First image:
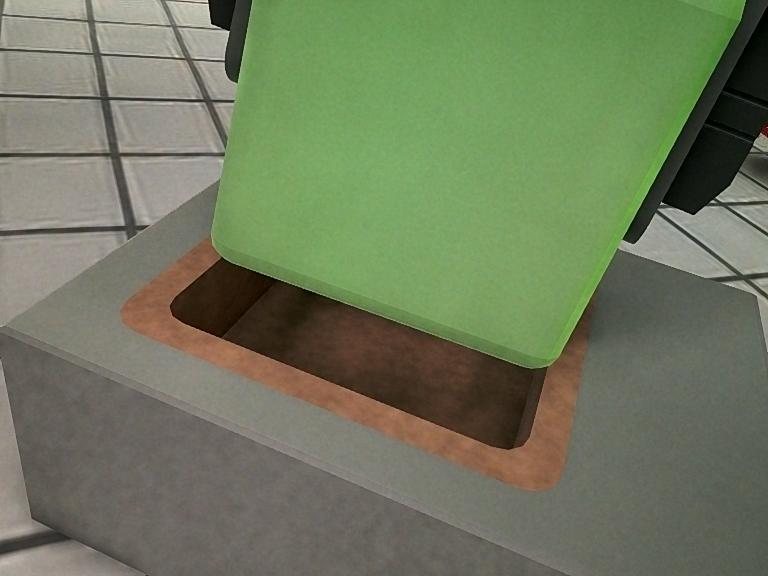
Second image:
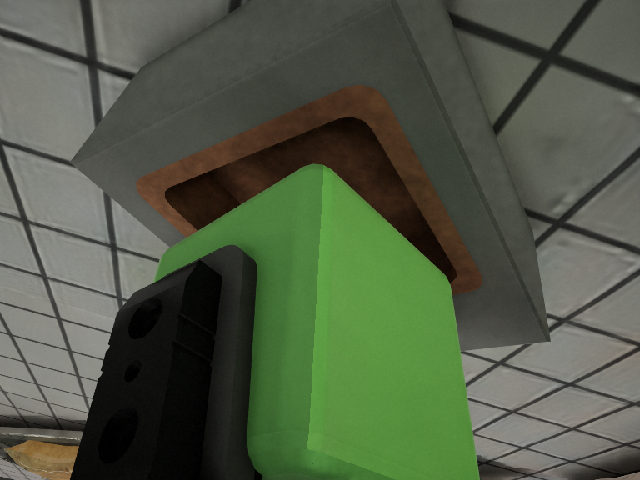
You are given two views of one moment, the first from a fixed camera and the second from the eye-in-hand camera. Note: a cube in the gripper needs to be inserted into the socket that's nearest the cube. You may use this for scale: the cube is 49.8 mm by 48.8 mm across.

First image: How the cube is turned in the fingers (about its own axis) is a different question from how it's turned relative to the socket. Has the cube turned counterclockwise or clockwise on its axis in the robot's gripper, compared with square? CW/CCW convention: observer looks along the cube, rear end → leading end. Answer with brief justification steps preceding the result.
Across its leading end, its midline runs from (264, 197) to (542, 296)
Square in the fingers, that would run from (272, 190) to (541, 306)
So it's rolled about 8° counterclockwise
Answer: Counterclockwise

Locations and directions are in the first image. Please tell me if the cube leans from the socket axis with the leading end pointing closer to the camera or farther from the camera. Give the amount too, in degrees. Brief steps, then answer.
If it were straight, the cube would be seen about 59° from end-on
It's seen about 63° from end-on
Its rear end leans 63 - 59 = 4° farther from the camera, so its leading end points closer to the camera
Answer: Closer, 4°

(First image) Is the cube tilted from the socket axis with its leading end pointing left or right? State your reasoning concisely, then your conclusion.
Leading end at (402, 246)
30 mm back along its center line: (465, 67)
If it were straight, that would be at (444, 65)
The difference has a component of 21.2 px right
At about 7.17 px/mm, that's 21.2 / 7.17 = 3.0 mm
Its rear end leans asin(3.0 / 30) = 6° that way, so its leading end points left
Answer: Left

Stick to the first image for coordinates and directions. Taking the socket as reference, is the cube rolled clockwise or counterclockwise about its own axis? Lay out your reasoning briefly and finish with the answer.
Across its leading end, its midline runs from (264, 197) to (542, 296)
Matched to the socket, that would run from (272, 190) to (541, 307)
So it's rolled about 9° counterclockwise
Answer: Counterclockwise
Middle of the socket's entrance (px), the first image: (395, 285)
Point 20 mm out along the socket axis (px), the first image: (419, 180)
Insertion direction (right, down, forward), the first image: [-0.18, 0.80, 0.57]
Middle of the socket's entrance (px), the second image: (314, 238)
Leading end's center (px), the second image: (308, 262)
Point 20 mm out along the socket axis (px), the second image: (298, 308)
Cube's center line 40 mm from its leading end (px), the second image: (295, 442)
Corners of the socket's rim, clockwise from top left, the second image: (156, 192), (360, 109), (462, 281), (286, 313)
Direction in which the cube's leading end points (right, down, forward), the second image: [0.04, -0.78, 0.62]
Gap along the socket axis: 7.7 mm
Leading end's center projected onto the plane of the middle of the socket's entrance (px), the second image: (313, 237)
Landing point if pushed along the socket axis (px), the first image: (394, 284)

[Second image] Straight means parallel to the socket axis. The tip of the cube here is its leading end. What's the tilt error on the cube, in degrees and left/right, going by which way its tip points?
7° left

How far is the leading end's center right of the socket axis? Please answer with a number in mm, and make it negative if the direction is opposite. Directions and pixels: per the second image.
-0.1
